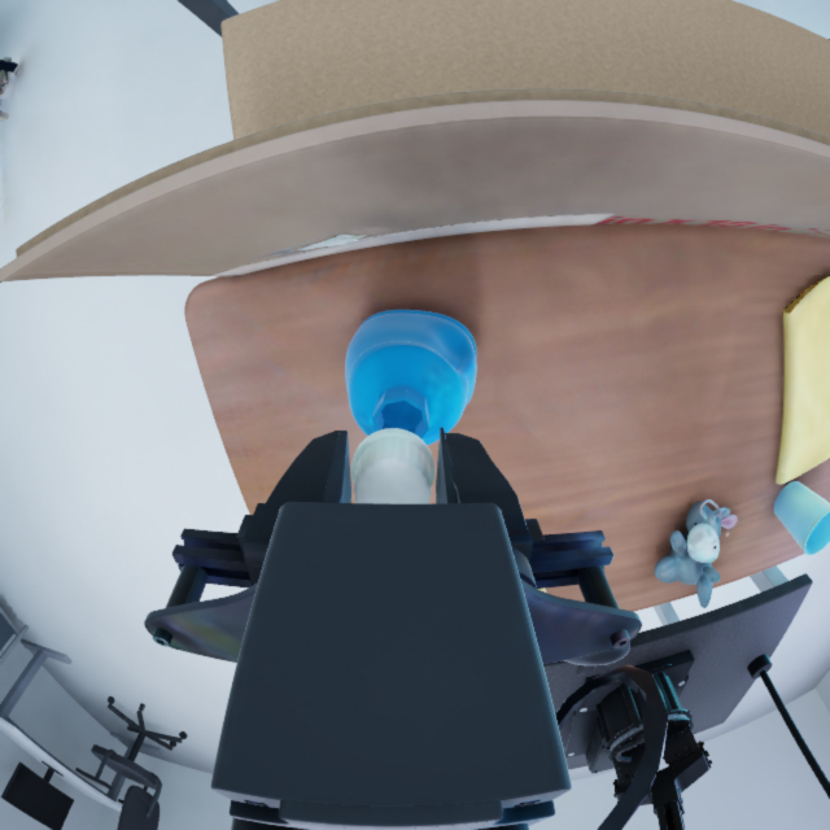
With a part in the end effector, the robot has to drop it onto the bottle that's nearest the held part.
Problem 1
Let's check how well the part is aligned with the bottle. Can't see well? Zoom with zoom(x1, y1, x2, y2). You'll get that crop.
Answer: zoom(300, 400, 480, 580)
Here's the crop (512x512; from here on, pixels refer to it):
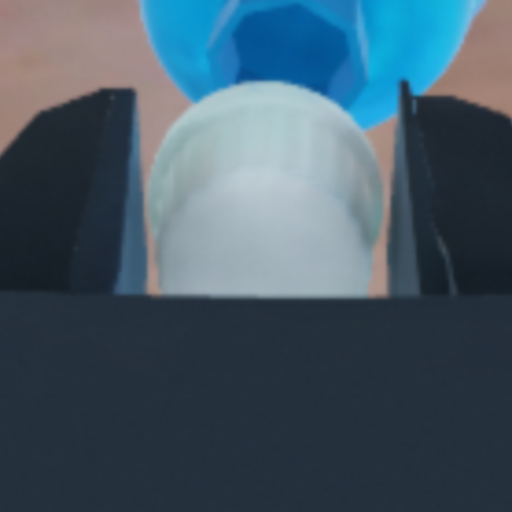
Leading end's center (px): x=266, y=190
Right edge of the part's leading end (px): x=379, y=206
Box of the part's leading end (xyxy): [152, 79, 380, 294]
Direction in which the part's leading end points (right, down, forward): [-0.04, -0.20, 0.98]
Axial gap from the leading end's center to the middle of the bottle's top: 20 mm
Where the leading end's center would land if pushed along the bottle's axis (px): x=278, y=112
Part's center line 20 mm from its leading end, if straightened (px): x=249, y=290
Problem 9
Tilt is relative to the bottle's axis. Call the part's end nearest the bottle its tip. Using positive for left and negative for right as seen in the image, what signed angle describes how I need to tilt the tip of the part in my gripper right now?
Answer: -2°
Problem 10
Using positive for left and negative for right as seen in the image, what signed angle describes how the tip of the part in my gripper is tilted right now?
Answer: 2°
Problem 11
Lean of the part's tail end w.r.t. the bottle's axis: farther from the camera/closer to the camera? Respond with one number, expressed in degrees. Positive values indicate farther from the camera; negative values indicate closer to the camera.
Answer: -11
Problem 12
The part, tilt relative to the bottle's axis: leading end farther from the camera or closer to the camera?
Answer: Farther
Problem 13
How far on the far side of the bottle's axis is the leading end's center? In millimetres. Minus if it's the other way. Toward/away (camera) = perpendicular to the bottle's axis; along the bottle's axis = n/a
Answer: 6
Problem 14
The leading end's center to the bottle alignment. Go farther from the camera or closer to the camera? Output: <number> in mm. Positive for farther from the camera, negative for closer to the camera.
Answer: -6
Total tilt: 12°
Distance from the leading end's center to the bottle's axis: 6 mm
